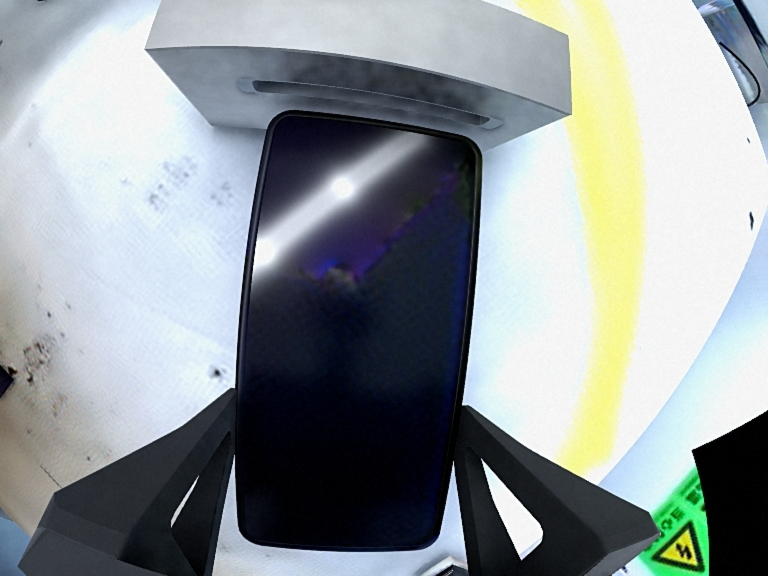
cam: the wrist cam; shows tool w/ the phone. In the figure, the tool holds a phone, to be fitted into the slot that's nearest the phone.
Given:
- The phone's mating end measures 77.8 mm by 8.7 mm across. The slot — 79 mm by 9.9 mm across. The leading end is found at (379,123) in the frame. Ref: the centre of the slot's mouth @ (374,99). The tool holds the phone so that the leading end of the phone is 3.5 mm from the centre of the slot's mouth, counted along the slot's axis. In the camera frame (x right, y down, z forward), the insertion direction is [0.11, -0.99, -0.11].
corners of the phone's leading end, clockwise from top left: (282,106), (474,136), (466,144), (284,117)
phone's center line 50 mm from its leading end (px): (363,260)
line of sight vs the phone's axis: 63°
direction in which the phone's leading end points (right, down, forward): [0.10, -0.99, 0.03]
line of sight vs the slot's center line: 67°
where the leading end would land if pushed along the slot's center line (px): (380,114)
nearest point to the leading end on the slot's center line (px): (373,108)

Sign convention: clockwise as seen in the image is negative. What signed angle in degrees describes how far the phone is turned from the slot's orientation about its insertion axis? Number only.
3

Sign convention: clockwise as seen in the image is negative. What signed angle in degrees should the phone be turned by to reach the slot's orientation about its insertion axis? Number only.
-3

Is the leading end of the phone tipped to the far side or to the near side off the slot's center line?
far side

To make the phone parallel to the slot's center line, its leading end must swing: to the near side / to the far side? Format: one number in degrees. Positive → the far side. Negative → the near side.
-8

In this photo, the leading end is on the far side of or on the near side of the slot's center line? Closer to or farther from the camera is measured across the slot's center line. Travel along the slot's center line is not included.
far side
